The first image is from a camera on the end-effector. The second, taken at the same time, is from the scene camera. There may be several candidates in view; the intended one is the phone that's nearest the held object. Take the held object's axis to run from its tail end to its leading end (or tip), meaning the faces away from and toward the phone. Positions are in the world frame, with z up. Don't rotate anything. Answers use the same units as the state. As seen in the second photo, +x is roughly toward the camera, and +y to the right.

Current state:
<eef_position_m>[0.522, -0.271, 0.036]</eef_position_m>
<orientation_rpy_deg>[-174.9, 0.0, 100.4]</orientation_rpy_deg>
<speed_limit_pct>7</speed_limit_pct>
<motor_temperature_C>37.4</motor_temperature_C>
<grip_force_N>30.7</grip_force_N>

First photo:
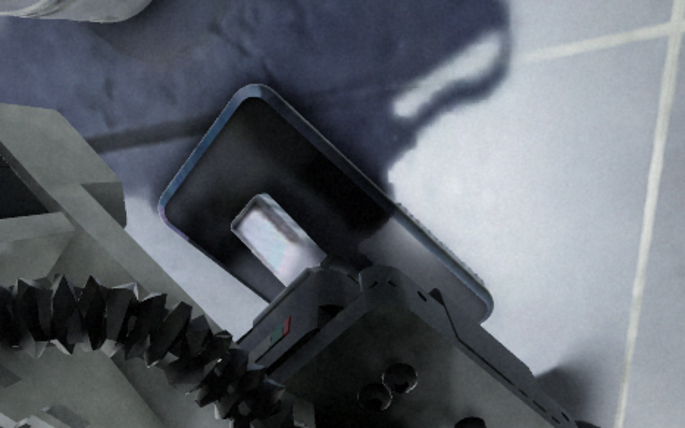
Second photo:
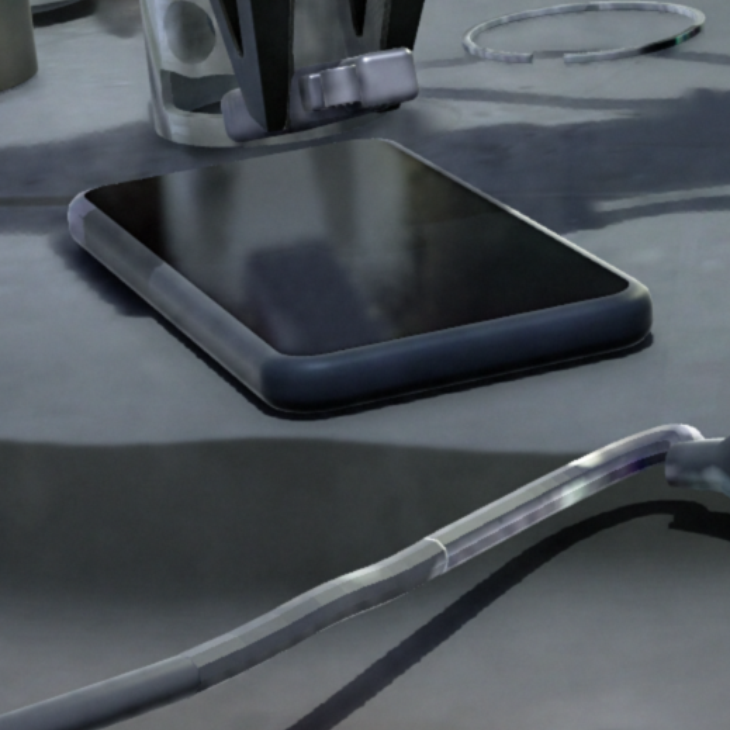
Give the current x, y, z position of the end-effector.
[0.522, -0.271, 0.036]
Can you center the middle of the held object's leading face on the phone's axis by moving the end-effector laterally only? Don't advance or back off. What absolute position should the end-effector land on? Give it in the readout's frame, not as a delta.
[0.528, -0.271, 0.036]
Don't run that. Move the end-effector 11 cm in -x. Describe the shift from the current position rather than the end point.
[-0.110, 0.000, 0.000]
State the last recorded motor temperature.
37.4 C
